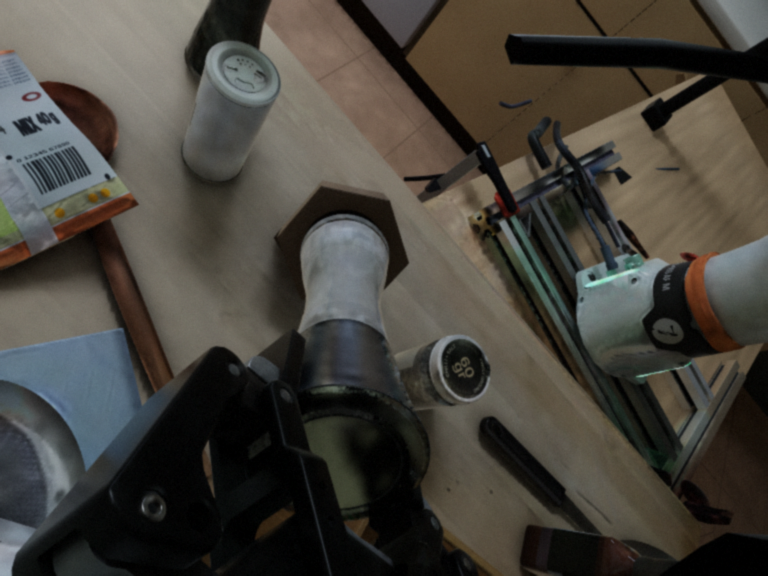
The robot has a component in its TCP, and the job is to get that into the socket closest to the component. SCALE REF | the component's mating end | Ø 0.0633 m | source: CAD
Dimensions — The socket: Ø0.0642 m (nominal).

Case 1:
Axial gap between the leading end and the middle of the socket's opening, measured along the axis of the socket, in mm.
Hard to tell when looking along the axis: about 23 to 60 mm. A side view would settle it.
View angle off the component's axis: 22°
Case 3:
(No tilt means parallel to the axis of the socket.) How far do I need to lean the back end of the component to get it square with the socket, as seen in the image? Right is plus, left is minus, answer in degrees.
3°
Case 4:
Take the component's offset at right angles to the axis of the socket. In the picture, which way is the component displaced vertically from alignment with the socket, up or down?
Up
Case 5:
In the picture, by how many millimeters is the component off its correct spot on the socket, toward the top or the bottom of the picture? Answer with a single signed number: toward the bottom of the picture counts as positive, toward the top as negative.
-3 mm
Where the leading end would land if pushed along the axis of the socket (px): [344, 247]
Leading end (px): [345, 256]
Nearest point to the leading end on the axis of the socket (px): [345, 260]
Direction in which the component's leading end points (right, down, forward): [-0.06, -0.44, 0.90]
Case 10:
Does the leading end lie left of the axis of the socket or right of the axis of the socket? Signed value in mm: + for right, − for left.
0
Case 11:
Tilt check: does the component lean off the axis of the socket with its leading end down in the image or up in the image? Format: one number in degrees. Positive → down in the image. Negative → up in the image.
-8
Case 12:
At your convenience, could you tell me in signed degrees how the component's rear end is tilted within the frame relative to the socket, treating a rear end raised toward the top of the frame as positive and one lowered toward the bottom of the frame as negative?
-8°
